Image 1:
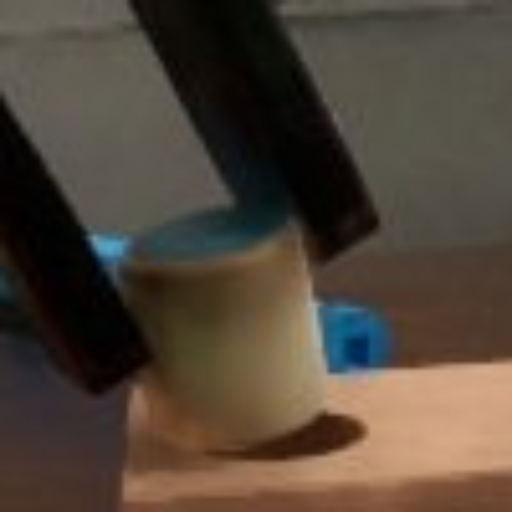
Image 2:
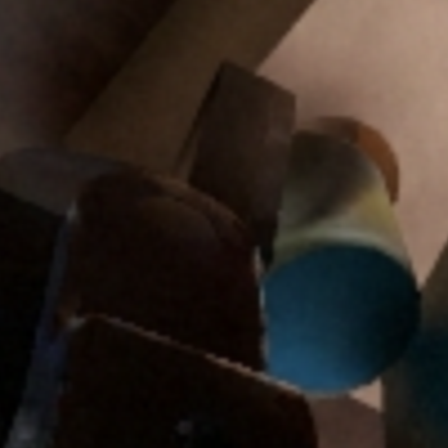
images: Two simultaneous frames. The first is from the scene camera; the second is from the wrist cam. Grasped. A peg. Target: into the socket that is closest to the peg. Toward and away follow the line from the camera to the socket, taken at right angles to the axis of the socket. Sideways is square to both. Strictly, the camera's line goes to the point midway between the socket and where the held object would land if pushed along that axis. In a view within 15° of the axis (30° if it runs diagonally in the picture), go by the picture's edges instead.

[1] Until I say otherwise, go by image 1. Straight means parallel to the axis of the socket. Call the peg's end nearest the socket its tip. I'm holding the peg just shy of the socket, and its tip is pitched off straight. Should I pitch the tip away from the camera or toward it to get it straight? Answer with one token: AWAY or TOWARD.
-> TOWARD
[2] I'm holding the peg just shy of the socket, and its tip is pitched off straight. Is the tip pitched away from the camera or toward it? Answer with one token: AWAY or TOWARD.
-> AWAY
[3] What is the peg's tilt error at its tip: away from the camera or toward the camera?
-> The tip is off by 9.0° away from the camera.
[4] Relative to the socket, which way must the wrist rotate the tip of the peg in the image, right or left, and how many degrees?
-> Left, 8.1 degrees
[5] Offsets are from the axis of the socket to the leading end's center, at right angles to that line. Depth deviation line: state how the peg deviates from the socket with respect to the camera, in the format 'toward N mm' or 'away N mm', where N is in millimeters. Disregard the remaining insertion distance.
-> toward 1.0 mm
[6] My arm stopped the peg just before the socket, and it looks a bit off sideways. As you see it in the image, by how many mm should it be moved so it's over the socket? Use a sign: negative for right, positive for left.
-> -3.1 mm
